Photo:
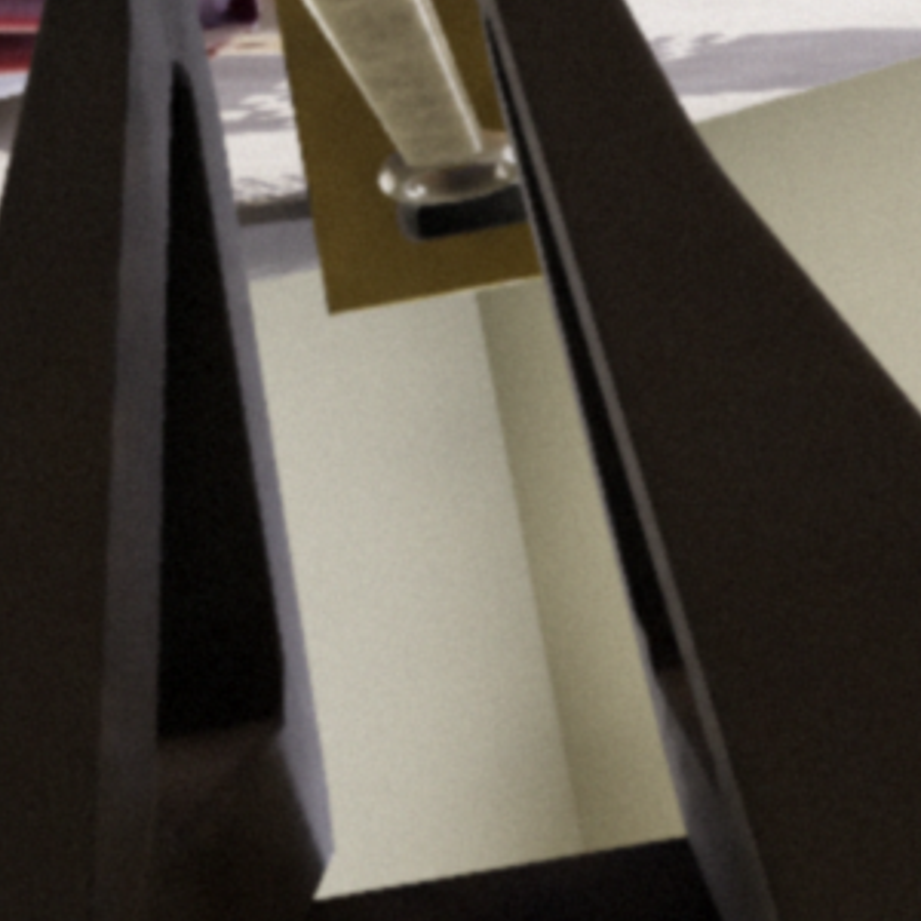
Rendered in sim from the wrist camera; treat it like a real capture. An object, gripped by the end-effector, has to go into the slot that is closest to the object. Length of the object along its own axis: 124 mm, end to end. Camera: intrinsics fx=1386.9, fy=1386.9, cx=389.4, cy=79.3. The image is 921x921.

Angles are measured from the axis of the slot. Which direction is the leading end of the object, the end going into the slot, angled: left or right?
right
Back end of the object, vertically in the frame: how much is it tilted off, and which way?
11.2°, up
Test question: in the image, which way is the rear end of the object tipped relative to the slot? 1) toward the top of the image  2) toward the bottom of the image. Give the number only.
1
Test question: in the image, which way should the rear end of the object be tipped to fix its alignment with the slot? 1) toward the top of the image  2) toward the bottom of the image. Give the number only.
2
